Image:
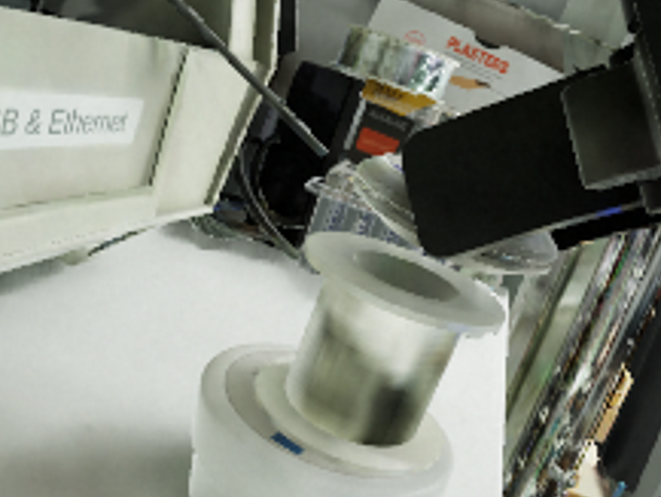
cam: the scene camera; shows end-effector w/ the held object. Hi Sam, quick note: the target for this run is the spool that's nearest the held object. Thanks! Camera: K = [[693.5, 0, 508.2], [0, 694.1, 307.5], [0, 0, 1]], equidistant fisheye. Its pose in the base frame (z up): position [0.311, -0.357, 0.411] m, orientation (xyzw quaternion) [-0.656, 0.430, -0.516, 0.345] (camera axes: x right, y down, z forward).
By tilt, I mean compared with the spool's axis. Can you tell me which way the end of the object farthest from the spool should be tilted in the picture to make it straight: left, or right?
Left
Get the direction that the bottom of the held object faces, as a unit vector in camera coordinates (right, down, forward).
[-0.43, 0.86, 0.27]
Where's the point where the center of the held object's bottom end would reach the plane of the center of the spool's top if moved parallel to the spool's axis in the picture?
[430, 276]
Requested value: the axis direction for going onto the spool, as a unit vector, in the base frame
[0.00, 0.00, -1.00]
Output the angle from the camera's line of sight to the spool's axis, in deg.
76°
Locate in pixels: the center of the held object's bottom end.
[444, 241]
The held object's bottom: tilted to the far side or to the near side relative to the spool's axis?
Far side
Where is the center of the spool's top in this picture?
[406, 273]
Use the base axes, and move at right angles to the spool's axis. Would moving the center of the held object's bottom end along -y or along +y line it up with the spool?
+y
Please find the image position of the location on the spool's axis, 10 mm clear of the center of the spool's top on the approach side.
[424, 226]
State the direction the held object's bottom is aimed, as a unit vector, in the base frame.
[0.04, 0.06, -1.00]
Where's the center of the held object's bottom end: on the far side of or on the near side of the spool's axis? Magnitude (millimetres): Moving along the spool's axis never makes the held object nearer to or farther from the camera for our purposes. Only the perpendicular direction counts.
Hard to tell from this view: somewhere between 1.0 mm to the far side and 12.0 mm to the far side. A closer look or another angle would help.
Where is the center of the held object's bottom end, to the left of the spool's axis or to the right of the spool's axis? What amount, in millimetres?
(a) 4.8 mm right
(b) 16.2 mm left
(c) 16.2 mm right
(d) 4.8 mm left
a
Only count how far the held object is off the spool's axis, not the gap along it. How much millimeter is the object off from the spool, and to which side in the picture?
4.8 mm to the right
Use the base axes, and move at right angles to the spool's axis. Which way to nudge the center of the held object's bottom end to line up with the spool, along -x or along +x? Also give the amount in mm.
-x, 5.9 mm
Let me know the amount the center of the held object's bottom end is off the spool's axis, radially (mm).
7.1 mm
